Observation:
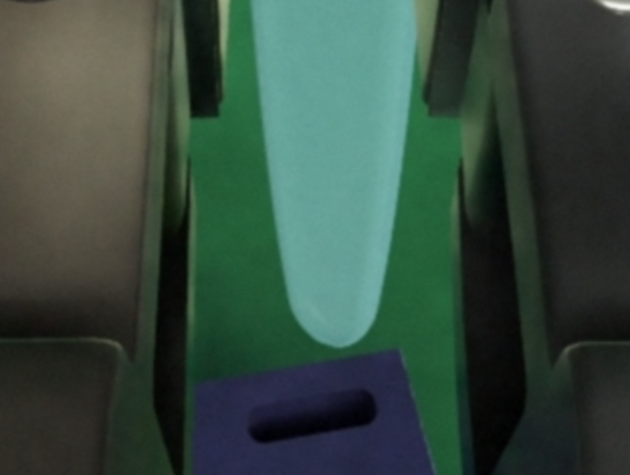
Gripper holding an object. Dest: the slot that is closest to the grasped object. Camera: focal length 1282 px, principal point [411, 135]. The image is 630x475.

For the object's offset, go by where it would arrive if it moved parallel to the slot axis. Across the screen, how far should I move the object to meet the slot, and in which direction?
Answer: 2 mm to the left
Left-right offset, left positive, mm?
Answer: -2 mm
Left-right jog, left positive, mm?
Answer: 2 mm
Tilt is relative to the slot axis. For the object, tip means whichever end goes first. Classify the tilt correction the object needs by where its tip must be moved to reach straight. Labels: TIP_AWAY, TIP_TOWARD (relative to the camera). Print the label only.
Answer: TIP_AWAY
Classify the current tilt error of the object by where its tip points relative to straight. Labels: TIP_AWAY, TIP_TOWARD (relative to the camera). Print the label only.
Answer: TIP_TOWARD
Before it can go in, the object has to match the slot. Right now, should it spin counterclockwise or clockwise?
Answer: counterclockwise
